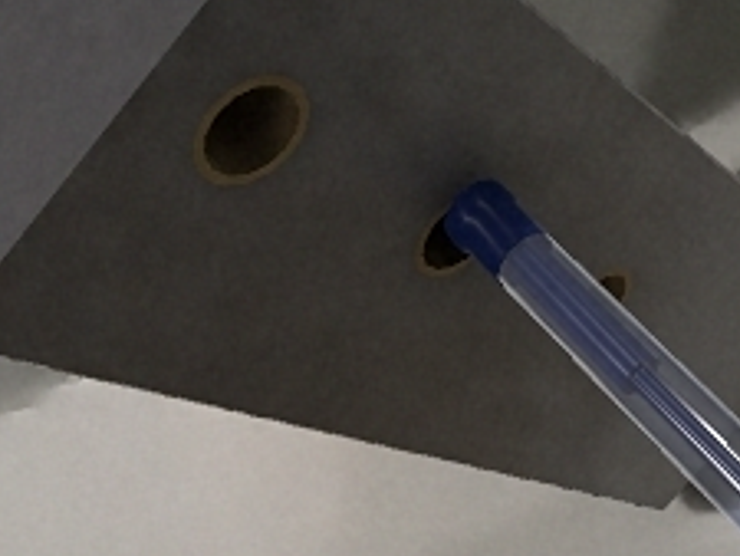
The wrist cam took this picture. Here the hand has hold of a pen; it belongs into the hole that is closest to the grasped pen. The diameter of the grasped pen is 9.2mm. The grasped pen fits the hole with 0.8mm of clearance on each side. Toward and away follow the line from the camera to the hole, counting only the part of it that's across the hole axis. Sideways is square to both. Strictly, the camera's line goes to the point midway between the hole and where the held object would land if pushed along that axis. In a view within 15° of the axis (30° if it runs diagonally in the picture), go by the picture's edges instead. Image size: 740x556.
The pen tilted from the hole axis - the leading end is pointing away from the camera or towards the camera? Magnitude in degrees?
Away, 0.6°

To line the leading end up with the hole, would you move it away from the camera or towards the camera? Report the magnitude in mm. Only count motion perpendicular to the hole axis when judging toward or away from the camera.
Away, 3.3 mm

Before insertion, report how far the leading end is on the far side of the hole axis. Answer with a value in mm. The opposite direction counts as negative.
-3.3

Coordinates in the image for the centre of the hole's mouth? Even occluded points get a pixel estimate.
(458, 234)

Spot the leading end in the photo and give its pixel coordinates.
(474, 208)

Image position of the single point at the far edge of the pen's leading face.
(488, 223)

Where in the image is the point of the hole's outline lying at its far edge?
(475, 250)

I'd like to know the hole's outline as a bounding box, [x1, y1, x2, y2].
[423, 198, 493, 269]

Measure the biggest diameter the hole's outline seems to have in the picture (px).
88 px

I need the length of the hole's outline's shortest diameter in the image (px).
47 px

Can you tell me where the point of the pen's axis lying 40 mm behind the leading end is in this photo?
(706, 441)

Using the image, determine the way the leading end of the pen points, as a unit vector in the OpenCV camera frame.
[-0.58, -0.55, 0.60]

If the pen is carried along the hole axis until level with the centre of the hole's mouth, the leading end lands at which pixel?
(468, 203)
